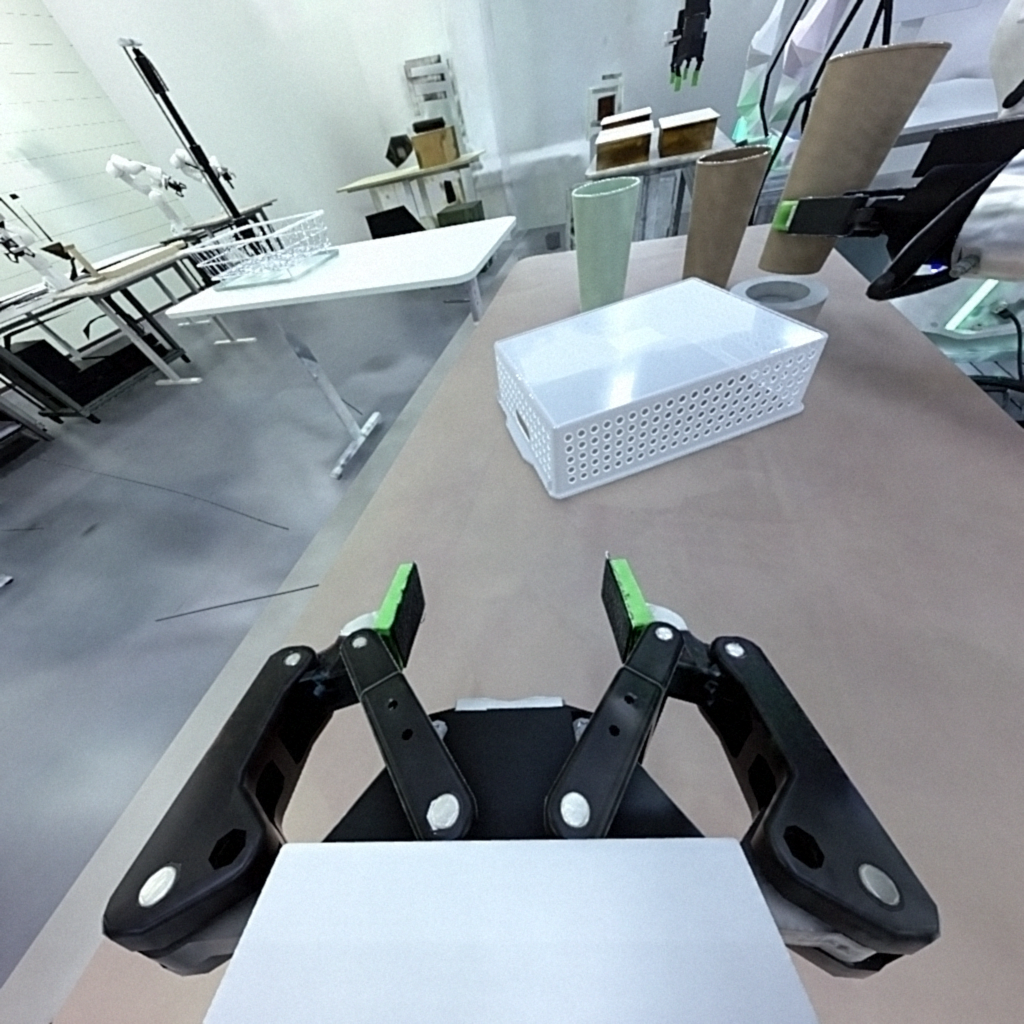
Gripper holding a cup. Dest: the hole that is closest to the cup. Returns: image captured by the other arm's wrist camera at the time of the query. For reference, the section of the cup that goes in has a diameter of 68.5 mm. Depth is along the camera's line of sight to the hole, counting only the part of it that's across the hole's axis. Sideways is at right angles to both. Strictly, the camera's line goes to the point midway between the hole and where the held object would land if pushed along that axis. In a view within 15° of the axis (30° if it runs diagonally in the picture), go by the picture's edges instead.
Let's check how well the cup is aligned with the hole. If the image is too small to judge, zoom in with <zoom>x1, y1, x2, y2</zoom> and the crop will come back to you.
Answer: <zoom>590, 20, 930, 360</zoom>
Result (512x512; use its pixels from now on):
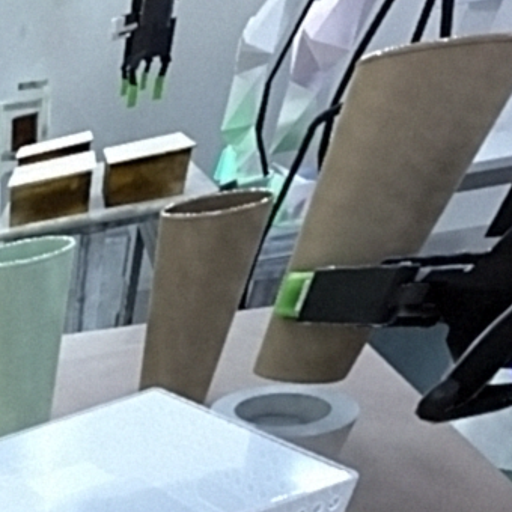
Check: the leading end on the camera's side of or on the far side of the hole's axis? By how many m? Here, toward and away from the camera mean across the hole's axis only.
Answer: Unclear from this view: probably between 0.000 m and 0.013 m to the far side. A closer look or another angle would help.
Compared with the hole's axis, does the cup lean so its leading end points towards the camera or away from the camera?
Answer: Towards
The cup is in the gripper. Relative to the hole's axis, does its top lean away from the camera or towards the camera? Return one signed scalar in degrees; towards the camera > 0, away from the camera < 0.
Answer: -9
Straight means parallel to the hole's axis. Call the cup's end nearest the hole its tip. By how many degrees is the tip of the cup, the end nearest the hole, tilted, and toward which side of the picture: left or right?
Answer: 4° to the left
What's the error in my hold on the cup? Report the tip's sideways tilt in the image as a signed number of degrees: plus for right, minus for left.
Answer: -4°
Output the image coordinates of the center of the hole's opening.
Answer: [281, 408]
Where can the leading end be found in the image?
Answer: [297, 375]
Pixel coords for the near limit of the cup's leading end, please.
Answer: [294, 384]
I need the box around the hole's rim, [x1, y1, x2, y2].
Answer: [233, 392, 331, 426]
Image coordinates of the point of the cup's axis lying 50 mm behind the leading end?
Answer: [333, 295]
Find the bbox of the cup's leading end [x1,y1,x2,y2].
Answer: [252, 367, 344, 385]
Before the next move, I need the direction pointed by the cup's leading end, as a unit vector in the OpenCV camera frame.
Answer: [0.03, 0.70, 0.71]
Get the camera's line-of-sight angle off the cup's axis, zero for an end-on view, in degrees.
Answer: 81°
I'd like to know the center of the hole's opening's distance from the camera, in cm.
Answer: 62.1 cm
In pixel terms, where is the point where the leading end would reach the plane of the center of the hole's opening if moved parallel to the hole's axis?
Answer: [284, 407]
